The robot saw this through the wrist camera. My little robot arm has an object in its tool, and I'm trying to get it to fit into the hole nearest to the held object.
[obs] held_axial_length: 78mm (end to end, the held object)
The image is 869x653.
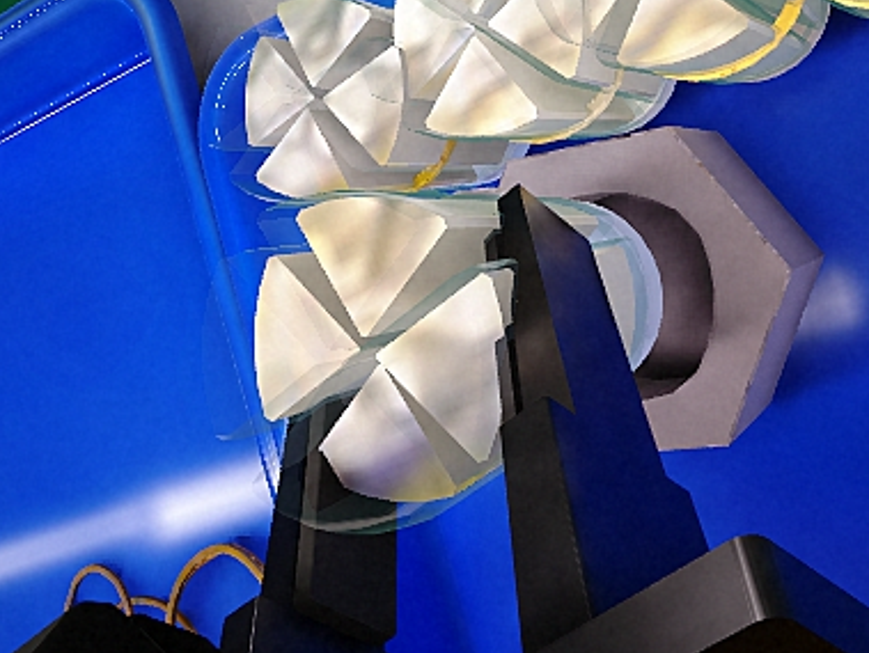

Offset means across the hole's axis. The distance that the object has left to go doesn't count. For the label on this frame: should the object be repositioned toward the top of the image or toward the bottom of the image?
Bottom
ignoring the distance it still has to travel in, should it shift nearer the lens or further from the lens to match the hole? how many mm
nearer the lens, 2.1 mm
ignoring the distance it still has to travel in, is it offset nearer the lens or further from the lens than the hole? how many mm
further from the lens, 2.1 mm
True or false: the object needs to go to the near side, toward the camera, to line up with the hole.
True
